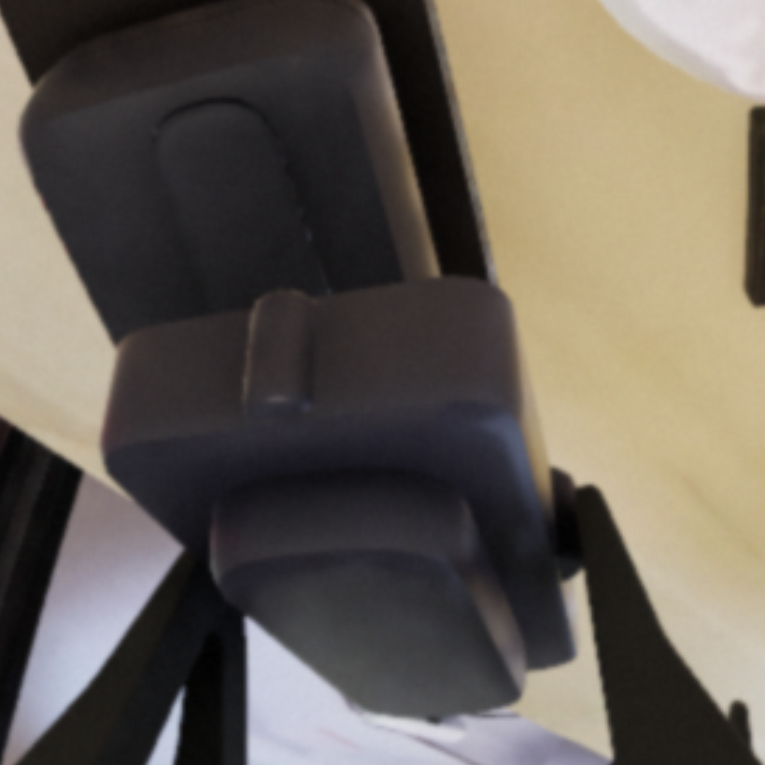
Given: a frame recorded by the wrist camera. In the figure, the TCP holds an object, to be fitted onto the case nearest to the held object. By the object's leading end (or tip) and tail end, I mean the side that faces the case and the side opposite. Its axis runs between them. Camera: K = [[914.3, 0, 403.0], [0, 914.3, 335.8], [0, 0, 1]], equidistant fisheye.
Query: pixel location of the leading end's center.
(396, 501)
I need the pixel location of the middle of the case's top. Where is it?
(278, 332)
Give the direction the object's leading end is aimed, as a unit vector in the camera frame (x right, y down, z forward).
[-0.02, -0.80, 0.60]
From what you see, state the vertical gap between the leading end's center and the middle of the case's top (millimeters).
46
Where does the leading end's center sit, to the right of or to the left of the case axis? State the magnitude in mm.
22 mm right
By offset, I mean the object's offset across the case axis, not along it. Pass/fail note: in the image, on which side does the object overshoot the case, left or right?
Right
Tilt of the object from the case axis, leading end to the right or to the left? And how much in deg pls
2° left
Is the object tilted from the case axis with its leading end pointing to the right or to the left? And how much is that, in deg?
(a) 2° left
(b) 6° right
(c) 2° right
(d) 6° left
a
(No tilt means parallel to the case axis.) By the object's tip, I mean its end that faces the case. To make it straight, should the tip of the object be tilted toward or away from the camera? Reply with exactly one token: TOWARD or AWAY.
AWAY
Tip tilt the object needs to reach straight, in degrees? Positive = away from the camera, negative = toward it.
+15°
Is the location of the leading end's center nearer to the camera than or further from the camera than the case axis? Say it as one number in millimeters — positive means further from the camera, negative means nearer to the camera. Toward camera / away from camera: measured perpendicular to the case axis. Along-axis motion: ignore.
-4
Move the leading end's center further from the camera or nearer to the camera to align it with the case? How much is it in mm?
4 mm further
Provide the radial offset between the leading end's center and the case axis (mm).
23
